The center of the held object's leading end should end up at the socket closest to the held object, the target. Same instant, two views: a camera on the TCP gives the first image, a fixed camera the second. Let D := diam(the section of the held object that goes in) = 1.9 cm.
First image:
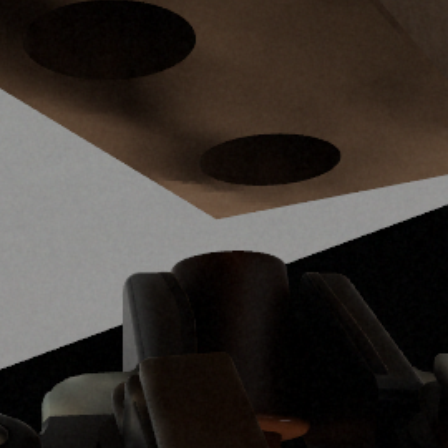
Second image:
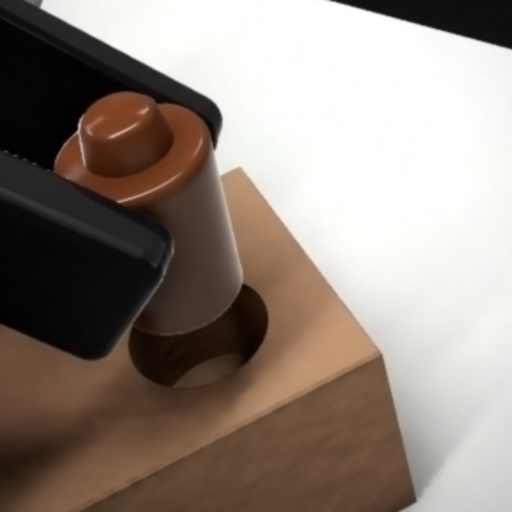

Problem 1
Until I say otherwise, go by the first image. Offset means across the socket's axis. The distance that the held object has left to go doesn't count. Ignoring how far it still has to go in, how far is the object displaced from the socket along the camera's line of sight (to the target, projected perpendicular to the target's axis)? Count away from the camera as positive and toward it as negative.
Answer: +2.1 mm
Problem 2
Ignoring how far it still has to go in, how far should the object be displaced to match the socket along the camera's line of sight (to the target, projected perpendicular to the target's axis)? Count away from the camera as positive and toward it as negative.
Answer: -2.1 mm
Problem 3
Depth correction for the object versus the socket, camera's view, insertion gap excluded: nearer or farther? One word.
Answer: nearer
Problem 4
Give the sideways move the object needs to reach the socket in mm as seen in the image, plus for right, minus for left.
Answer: +7.0 mm
